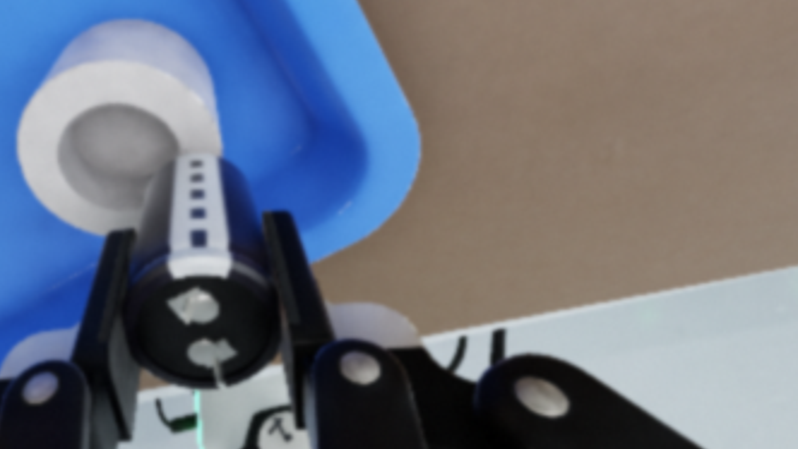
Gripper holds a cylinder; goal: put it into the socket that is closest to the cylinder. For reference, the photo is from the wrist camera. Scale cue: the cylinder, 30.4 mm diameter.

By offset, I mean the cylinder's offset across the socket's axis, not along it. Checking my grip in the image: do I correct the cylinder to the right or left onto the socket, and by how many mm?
Left, 23.3 mm

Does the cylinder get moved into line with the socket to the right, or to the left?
left

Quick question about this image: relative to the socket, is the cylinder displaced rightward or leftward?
It's displaced rightward.

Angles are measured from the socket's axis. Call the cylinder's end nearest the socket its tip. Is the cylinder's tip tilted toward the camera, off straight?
No.

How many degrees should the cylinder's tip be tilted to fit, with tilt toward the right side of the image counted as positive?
-2°

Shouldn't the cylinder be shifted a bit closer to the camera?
Yes

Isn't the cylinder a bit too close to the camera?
No
